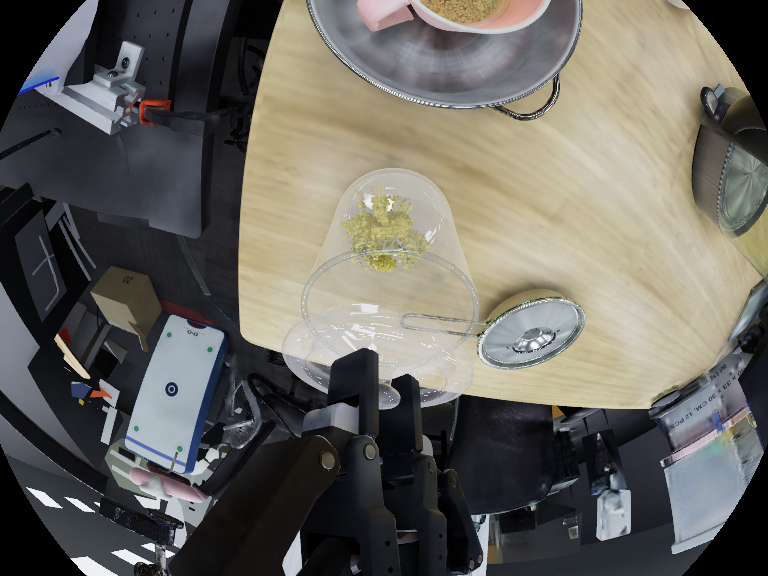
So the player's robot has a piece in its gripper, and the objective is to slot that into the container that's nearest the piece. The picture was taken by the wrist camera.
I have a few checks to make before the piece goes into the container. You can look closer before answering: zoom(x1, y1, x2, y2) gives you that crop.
zoom(250, 180, 600, 530)
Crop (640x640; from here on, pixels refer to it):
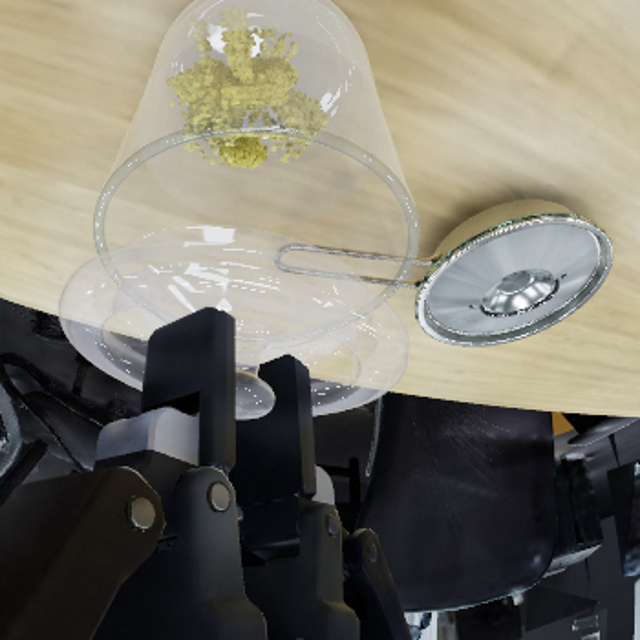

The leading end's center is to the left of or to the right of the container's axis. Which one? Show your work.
Leading end at [238, 303], container at [255, 259]
Gap along the axis ≈ 7.7 mm
Pushed straight in, it lands at [240, 280]
Its miss has a component of 13.7 px to the left
Scale that way ≈ 3.73 px/mm
Offset = 13.7 / 3.73 = 3.7 mm
Final answer: left

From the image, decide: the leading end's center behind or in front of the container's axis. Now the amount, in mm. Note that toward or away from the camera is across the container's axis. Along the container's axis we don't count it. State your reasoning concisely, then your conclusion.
Leading end at [238, 303], container at [255, 259]
Gap along the axis ≈ 7.7 mm
Pushed straight in, it lands at [240, 280]
Its miss has a component of 21.9 px away from the viewer
Scale that way ≈ 2.29 px/mm
Offset = 21.9 / 2.29 = 9.6 mm
Final answer: behind, 9.6 mm

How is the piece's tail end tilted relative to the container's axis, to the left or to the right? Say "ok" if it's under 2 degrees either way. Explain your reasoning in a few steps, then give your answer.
Leading end at [238, 303]
10 mm back along its center line: [232, 337]
If it were straight, that would be at [236, 335]
The difference has a component of 3.3 px to the left
At about 3.92 px/mm, that's 3.3 / 3.92 = 0.8 mm
Its tail end leans asin(0.8 / 10) = 5° that way, so its leading end points to the right
Final answer: left

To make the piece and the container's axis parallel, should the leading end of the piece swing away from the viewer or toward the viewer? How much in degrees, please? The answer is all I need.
away, 6 degrees
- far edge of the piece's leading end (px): [237, 354]
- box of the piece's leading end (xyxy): [109, 221, 373, 356]
